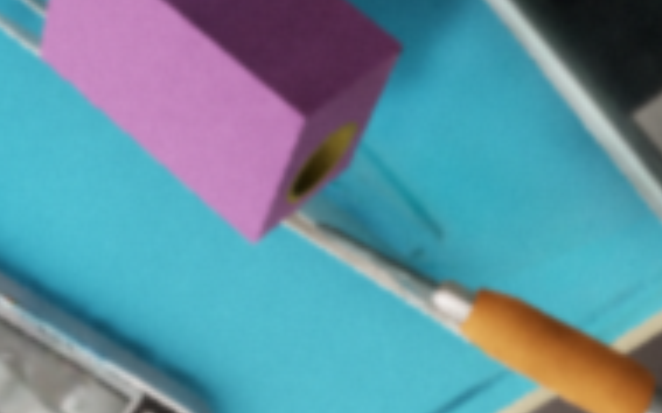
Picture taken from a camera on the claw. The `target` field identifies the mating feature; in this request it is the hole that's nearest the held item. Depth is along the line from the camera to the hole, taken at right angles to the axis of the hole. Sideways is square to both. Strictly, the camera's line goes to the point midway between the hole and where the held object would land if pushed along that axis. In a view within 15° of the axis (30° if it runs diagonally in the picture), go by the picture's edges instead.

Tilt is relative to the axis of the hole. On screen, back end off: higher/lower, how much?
Higher, 11°
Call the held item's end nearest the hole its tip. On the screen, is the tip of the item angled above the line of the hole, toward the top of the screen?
No
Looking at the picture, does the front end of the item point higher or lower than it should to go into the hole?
lower
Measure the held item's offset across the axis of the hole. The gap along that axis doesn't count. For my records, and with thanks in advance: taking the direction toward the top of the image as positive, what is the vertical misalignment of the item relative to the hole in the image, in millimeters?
-7.4 mm
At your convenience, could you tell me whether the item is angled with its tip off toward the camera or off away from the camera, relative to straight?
Toward
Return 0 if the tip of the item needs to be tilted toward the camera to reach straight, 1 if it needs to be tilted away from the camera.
1
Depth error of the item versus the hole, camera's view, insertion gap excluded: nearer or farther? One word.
nearer
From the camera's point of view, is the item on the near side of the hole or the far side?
The near side.
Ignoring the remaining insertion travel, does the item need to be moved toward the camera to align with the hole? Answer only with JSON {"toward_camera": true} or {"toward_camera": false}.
{"toward_camera": false}
